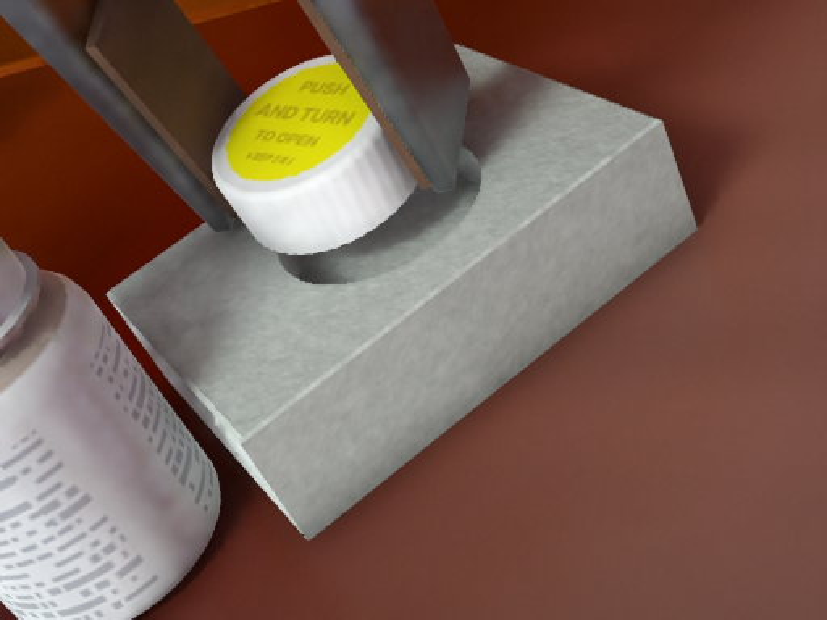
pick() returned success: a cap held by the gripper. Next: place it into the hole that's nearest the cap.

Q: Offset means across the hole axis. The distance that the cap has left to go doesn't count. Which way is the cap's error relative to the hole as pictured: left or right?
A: Left
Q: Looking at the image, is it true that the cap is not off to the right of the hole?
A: Yes
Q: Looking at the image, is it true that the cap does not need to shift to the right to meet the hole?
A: No
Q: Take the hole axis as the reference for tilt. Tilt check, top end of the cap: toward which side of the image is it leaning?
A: Left
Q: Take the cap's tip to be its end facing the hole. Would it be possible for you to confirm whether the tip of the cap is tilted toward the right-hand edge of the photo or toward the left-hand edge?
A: It is tilted toward the right-hand edge.
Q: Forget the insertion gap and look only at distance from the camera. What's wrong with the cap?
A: Too far from the camera.
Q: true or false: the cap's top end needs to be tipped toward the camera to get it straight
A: false
